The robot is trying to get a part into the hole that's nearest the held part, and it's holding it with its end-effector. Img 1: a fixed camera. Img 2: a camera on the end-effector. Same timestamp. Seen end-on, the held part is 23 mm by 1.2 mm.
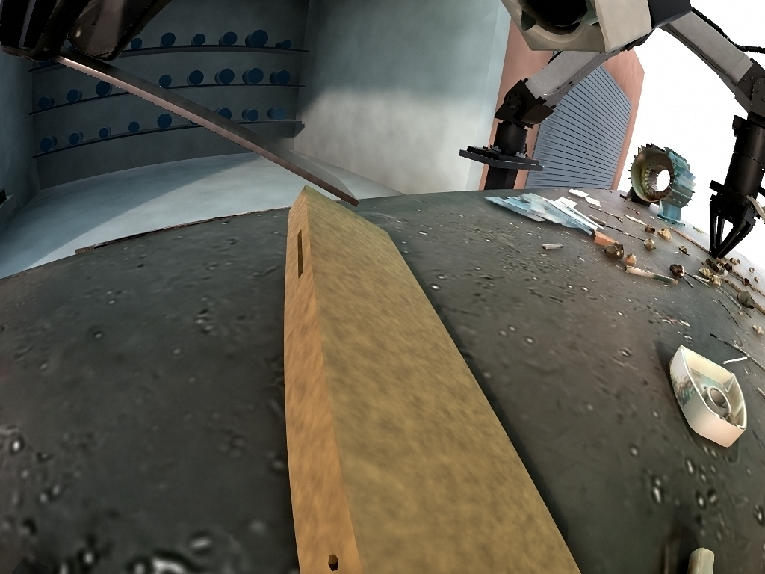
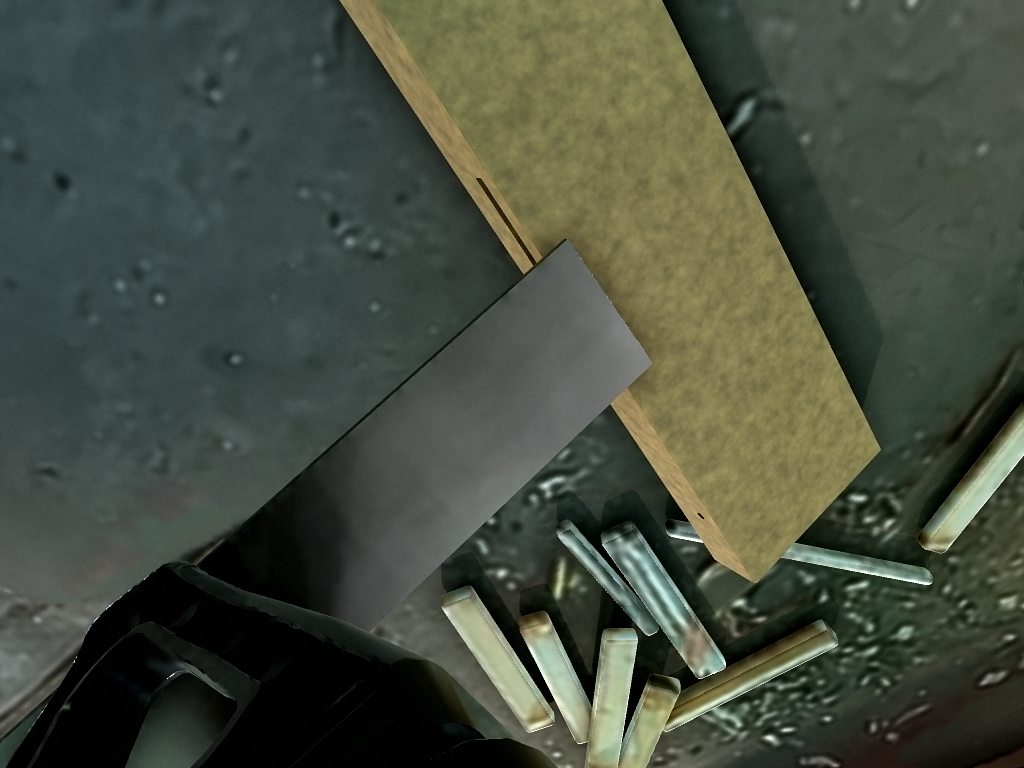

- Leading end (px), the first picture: [346, 190]
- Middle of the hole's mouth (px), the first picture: [299, 250]
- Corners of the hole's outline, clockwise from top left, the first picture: [301, 228], [303, 271], [298, 279], [297, 234]
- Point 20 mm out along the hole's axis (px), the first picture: [225, 212]
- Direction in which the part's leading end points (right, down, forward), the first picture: [0.79, 0.38, 0.48]
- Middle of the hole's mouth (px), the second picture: [519, 241]
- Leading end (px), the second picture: [610, 302]
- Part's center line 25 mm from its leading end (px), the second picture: [480, 422]
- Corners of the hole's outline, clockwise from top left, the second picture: [475, 177], [481, 178], [561, 300], [554, 298]
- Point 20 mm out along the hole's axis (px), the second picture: [424, 324]
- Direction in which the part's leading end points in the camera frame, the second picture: [0.73, -0.66, 0.18]
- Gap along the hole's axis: 0.8 mm
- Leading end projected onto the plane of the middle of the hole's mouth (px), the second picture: [614, 299]
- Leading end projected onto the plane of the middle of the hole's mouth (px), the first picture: [349, 192]

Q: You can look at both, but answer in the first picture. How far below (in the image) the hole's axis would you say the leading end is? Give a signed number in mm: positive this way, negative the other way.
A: -16.4

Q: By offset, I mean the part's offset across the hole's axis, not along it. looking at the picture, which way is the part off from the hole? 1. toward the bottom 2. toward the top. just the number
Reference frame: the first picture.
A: 2

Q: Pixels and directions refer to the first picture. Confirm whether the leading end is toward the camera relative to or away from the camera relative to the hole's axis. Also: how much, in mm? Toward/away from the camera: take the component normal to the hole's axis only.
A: 13.4 mm toward

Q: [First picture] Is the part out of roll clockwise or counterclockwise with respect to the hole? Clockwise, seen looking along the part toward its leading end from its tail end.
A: Counterclockwise

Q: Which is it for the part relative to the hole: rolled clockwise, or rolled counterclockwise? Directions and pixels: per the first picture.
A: Counterclockwise

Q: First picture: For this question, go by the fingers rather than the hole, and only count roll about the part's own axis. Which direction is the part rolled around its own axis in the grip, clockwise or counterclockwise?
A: Counterclockwise

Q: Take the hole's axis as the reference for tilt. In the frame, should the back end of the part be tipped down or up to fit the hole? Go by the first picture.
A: up

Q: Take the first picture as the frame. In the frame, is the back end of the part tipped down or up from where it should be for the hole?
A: down

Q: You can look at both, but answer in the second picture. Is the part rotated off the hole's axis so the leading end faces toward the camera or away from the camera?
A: Toward

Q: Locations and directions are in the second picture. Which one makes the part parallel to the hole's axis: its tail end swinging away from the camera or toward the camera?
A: Toward
